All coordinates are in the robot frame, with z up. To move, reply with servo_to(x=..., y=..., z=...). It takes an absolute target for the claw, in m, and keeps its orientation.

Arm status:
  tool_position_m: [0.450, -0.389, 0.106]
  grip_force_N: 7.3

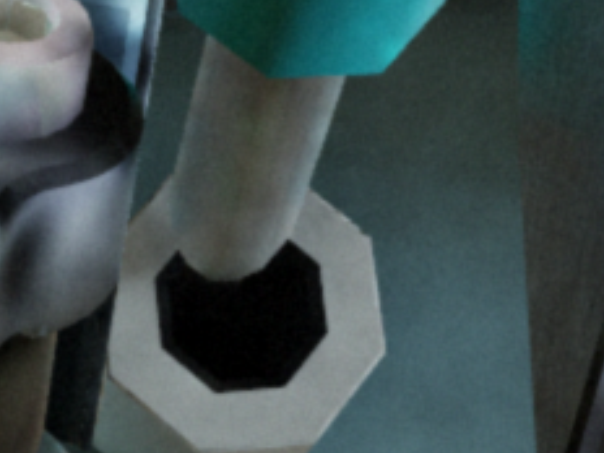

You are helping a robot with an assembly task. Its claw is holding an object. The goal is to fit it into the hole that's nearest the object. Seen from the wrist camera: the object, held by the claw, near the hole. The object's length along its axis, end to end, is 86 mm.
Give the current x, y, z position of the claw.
[0.450, -0.389, 0.106]
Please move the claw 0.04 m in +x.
servo_to(x=0.490, y=-0.389, z=0.106)
